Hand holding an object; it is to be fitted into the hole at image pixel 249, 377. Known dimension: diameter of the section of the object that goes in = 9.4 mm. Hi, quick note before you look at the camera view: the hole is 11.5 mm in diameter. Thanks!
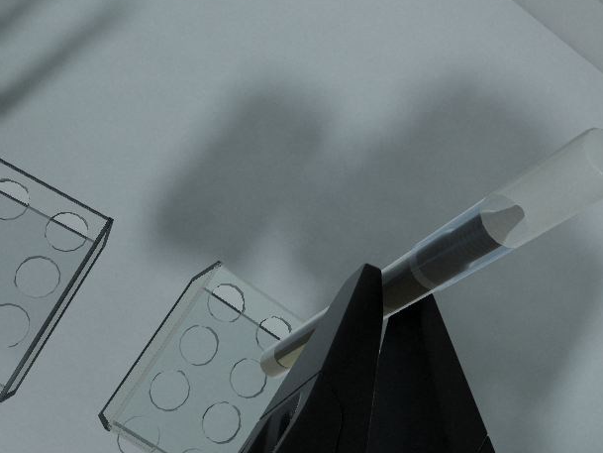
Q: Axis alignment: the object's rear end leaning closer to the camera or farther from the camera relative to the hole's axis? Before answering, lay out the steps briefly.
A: Leading end at (272, 363)
50 mm back along its center line: (347, 317)
If it were straight, that would be at (331, 362)
The difference has a component of 17.1 px farther from the camera
At about 3.84 px/mm, that's 17.1 / 3.84 = 4.5 mm
Its rear end leans asin(4.5 / 50) = 5° that way, so its leading end points closer to the camera
Final answer: farther
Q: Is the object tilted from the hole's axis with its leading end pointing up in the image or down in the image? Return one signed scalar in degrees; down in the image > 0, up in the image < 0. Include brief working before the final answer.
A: Leading end at (272, 363)
50 mm back along its center line: (347, 317)
If it were straight, that would be at (331, 362)
The difference has a component of 46.4 px up in the image
At about 4.2 px/mm, that's 46.4 / 4.2 = 11.0 mm
Its rear end leans asin(11.0 / 50) = 13° that way, so its leading end points down in the image
Final answer: 13
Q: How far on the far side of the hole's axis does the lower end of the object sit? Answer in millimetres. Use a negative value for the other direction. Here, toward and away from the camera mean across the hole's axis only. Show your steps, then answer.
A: Leading end at (272, 363), hole at (249, 377)
Gap along the axis ≈ 5.4 mm
Pushed straight in, it lands at (267, 363)
Its miss has a component of 18.2 px farther from the camera
Scale that way ≈ 3.07 px/mm
Offset = 18.2 / 3.07 = 5.9 mm
Final answer: 5.9
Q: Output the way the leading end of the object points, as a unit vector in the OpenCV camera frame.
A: [-0.42, 0.41, 0.81]
